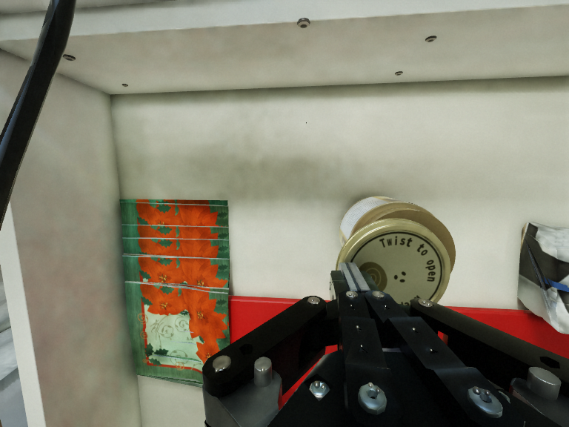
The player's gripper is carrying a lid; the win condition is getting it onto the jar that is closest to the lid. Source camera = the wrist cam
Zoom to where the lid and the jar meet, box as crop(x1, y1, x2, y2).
crop(300, 150, 510, 360)
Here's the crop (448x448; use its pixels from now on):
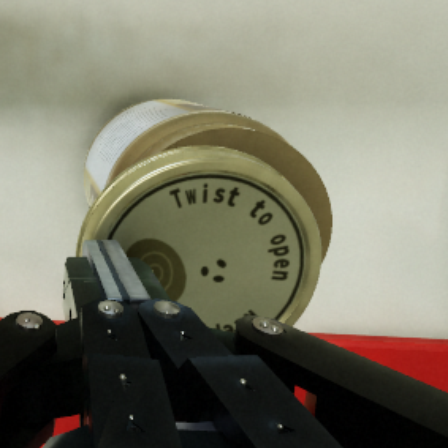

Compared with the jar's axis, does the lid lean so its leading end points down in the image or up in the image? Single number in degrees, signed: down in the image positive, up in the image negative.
-5.5

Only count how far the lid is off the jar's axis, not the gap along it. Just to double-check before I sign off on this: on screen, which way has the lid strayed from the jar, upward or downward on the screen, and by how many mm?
Downward, 7.3 mm

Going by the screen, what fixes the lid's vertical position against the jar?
Bring it higher

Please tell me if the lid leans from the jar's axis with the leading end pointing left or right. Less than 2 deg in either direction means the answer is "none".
Left

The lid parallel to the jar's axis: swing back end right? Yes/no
No

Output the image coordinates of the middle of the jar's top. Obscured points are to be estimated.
(225, 227)

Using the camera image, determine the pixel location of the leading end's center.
(190, 256)

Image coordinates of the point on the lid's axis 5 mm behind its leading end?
(196, 263)

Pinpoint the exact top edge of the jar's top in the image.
(232, 127)

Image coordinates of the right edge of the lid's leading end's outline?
(308, 257)

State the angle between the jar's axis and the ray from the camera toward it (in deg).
26.1 deg

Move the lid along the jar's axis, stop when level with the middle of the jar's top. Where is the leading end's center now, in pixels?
(183, 247)

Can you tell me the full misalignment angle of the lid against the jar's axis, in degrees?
6.5 deg
